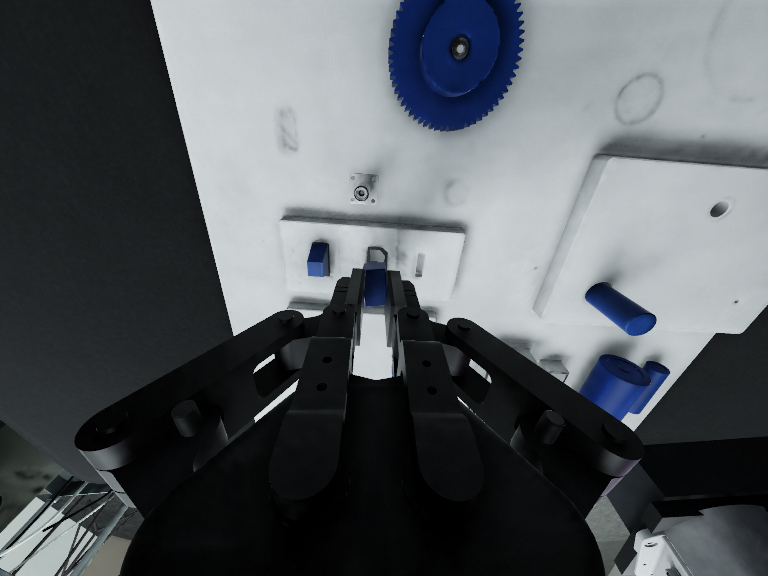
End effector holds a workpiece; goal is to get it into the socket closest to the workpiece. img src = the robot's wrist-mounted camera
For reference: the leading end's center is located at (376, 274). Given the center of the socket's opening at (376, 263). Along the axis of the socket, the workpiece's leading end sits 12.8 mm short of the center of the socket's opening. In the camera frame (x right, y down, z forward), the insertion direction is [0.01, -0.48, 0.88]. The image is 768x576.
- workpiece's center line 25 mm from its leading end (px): (375, 288)
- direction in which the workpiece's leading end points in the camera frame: [0.00, -0.33, 0.94]
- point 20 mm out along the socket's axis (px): (375, 276)
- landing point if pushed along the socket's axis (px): (376, 266)
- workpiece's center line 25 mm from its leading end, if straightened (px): (374, 294)

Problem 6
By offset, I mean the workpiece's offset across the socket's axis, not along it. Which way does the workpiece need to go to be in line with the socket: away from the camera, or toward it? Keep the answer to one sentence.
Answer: It needs to go toward the camera.

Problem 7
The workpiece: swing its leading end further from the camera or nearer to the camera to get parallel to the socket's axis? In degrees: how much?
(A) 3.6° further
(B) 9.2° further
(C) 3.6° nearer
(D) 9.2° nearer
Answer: D

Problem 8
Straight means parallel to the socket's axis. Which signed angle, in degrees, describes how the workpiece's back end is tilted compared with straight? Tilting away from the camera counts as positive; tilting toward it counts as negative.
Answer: -9.2°
